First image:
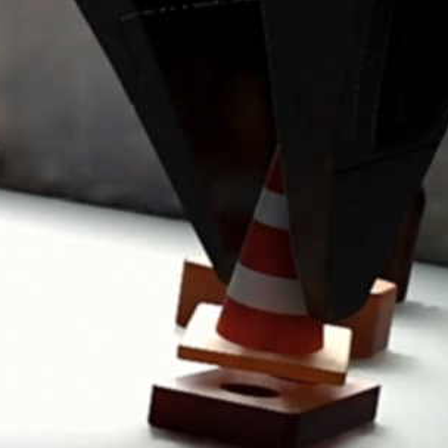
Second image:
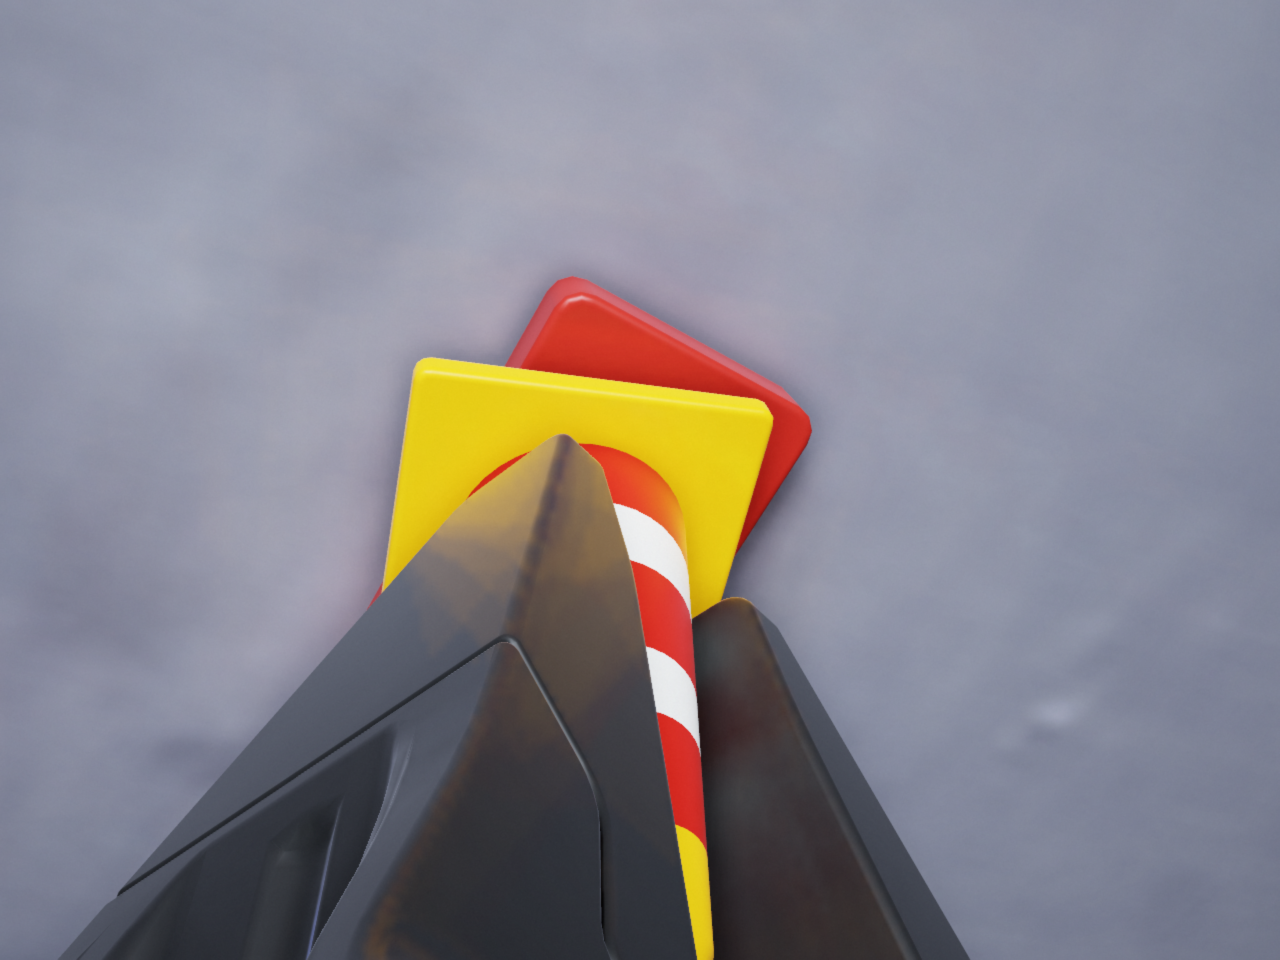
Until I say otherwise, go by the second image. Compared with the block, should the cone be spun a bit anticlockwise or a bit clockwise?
clockwise
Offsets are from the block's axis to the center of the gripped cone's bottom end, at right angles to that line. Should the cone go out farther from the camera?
Yes
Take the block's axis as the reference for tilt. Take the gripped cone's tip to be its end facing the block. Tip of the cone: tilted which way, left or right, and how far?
2° to the right
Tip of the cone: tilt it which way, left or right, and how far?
2° to the left
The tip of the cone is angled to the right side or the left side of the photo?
It is angled to the right side.
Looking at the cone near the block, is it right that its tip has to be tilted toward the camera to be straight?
No
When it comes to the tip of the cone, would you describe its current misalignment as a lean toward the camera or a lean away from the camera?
Toward
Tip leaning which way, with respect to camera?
Toward the camera.
